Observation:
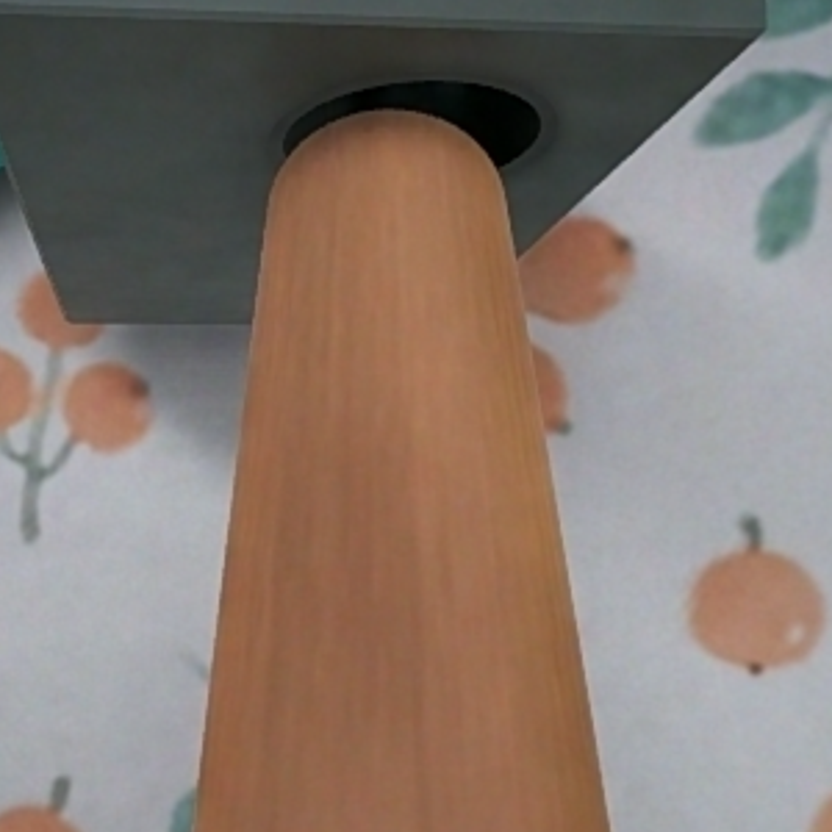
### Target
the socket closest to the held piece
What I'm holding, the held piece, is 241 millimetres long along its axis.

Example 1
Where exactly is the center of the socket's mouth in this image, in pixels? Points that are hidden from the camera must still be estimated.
[409, 141]
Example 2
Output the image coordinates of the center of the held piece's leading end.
[384, 215]
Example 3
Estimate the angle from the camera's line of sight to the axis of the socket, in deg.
66
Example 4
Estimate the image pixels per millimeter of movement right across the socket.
9.0
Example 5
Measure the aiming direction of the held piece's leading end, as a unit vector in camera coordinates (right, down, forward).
[0.08, -0.79, 0.61]
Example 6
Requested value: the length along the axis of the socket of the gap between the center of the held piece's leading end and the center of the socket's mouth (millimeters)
8
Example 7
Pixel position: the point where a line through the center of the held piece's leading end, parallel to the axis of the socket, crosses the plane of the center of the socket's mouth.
[383, 143]
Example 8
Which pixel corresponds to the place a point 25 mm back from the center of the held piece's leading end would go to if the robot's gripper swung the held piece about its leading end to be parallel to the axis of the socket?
[388, 436]
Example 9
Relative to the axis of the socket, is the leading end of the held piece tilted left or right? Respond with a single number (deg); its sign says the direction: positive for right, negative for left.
-1
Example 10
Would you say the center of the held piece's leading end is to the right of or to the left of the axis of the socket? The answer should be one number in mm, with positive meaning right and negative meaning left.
-3
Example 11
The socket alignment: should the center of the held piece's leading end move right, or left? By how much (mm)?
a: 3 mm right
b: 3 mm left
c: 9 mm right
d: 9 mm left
a
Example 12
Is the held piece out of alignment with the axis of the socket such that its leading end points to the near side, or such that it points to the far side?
Far side
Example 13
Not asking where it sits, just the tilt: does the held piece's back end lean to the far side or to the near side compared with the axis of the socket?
Near side
